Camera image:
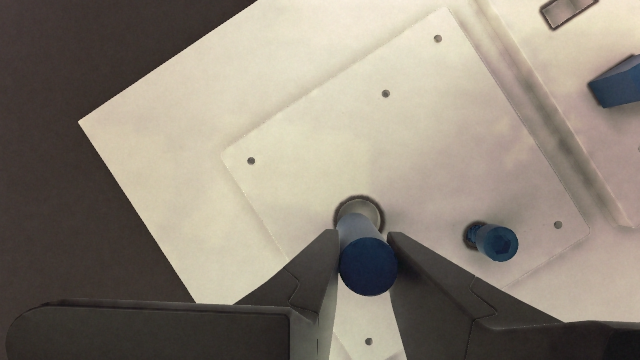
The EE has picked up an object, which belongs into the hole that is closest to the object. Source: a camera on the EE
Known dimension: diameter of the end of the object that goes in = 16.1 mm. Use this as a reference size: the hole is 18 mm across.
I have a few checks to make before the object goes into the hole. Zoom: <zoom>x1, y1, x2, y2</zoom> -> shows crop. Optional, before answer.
<zoom>300, 180, 420, 300</zoom>
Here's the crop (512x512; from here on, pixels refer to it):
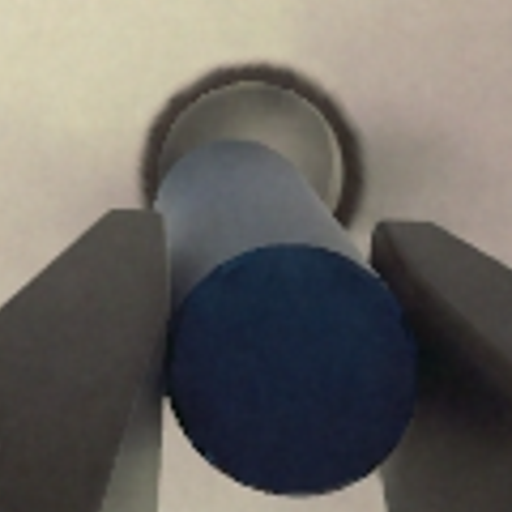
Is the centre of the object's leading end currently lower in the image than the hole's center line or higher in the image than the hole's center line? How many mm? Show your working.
Leading end at [235, 221], hole at [251, 175]
Gap along the axis ≈ 3.3 mm
Pushed straight in, it lands at [232, 215]
Its miss has a component of 40.3 px down in the image
Scale that way ≈ 10.26 px/mm
Offset = 40.3 / 10.26 = 3.9 mm
=> 3.9 mm lower
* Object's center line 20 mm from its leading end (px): [253, 268]
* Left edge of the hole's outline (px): [157, 174]
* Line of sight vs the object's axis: 11°
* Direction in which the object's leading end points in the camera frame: [0.03, -0.04, 1.00]
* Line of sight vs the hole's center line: 10°
